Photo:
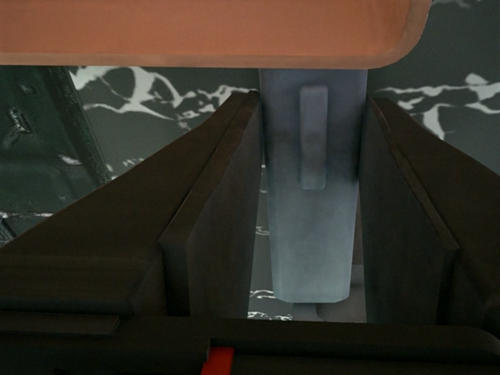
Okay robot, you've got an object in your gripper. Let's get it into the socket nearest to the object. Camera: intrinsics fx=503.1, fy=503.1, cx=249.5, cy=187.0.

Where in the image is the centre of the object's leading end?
(310, 286)
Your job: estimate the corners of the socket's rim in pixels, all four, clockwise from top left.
(315, 263), (392, 266), (398, 324), (315, 320)
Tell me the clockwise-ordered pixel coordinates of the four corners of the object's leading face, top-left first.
(277, 269), (340, 269), (345, 305), (277, 305)
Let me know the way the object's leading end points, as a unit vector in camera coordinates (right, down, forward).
[0.06, 0.84, 0.54]
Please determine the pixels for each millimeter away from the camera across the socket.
3.0
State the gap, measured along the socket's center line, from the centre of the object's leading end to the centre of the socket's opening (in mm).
3.0 mm
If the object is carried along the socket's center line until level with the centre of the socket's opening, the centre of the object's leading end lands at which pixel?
(309, 290)
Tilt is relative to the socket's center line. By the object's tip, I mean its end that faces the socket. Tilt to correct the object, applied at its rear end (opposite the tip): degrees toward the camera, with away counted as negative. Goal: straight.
21°
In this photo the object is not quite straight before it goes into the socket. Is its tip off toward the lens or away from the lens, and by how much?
Toward the lens, 21°
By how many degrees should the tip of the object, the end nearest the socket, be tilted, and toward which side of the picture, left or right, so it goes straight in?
4° to the left
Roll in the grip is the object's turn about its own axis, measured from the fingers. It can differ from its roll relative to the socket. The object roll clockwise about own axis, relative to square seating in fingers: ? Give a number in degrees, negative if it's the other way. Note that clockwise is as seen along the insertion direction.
-2
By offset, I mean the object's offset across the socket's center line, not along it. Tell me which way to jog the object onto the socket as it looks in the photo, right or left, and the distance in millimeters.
Right, 13.7 millimeters
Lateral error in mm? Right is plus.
-13.7 mm
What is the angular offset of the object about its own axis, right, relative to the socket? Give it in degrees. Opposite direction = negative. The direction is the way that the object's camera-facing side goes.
3
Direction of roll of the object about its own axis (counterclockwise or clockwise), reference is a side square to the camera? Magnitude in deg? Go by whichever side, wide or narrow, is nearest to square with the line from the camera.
counterclockwise, 3 deg
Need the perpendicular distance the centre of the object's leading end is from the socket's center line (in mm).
13.8 mm
